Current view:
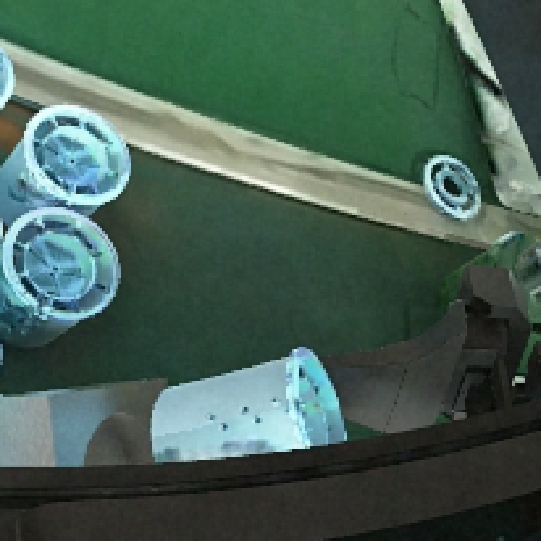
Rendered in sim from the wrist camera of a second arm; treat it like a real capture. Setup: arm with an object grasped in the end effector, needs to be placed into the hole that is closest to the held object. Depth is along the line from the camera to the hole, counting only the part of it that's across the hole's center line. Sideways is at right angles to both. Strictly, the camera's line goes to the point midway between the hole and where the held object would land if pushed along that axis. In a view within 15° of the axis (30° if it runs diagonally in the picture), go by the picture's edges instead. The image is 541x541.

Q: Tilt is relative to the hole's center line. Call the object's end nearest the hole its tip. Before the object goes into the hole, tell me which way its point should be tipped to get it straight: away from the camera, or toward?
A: Away
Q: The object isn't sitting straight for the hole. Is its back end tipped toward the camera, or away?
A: Away
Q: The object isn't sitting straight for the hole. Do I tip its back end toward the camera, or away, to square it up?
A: Toward
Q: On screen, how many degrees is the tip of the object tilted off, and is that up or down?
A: 7.4°, down
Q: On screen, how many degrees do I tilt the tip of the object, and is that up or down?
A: 7.4°, up
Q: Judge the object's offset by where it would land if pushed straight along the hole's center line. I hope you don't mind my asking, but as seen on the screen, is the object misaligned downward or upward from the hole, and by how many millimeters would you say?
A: Upward, 10.5 mm
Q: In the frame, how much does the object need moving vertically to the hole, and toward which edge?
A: 10.5 mm, toward the bottom edge
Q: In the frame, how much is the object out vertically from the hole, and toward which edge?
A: 10.5 mm, toward the top edge
